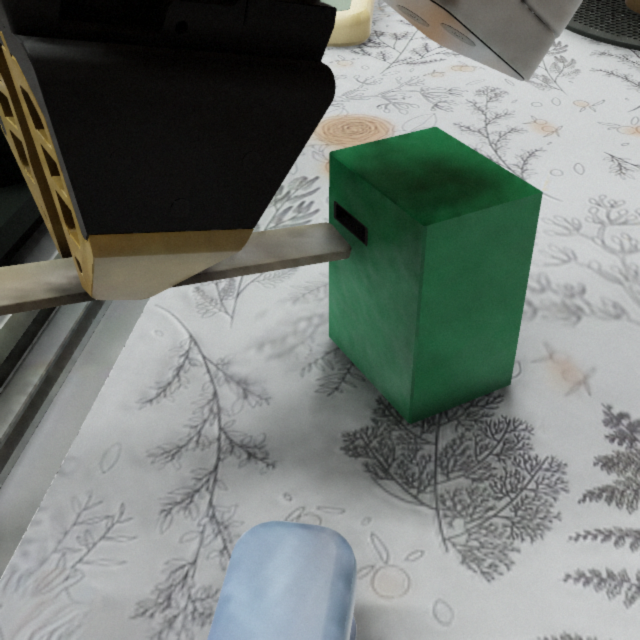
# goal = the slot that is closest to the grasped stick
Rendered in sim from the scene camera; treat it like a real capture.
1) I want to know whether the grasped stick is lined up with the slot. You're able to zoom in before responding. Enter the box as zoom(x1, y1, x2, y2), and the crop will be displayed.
zoom(160, 130, 380, 350)
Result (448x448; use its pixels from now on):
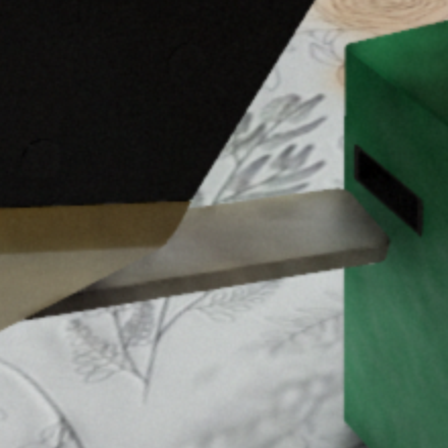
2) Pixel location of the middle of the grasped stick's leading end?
(368, 222)
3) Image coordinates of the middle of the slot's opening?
(387, 189)
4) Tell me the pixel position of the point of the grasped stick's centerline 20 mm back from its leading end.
(237, 242)
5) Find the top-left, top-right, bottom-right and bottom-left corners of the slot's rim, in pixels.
(359, 149), (417, 199), (416, 230), (358, 179)
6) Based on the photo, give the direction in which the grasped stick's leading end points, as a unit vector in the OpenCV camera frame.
[0.86, -0.17, 0.48]
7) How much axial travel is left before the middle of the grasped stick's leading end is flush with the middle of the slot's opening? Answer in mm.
3 mm
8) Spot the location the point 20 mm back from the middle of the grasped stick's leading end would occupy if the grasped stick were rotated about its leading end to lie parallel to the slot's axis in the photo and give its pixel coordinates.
(235, 260)
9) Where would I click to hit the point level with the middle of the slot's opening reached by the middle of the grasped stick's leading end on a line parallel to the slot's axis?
(386, 217)
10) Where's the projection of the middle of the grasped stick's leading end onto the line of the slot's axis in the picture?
(369, 194)
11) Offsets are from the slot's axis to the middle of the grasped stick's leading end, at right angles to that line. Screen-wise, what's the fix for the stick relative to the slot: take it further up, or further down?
Take it further up on the screen.
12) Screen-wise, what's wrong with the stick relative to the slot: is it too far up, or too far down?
It's too far down on the screen.
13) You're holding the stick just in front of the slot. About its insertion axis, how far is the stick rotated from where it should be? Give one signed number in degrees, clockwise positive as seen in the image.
+9°
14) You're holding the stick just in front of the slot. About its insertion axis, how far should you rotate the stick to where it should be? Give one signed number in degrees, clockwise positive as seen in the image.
-9°
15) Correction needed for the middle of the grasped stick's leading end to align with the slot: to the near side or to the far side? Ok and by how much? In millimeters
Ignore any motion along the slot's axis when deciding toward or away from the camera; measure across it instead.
3 mm to the near side
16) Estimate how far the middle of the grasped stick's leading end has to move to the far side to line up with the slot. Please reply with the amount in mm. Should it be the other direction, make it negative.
-3
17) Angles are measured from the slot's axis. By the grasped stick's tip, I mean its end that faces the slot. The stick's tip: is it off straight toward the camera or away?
Away, by 6°.
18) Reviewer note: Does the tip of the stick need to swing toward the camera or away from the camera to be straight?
The tip needs to swing 6° toward the camera.
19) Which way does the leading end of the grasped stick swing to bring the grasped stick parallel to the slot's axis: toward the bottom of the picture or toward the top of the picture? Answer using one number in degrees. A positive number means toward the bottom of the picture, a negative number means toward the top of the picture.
-6
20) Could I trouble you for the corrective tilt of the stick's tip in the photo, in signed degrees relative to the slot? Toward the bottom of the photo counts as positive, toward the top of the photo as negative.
-6°
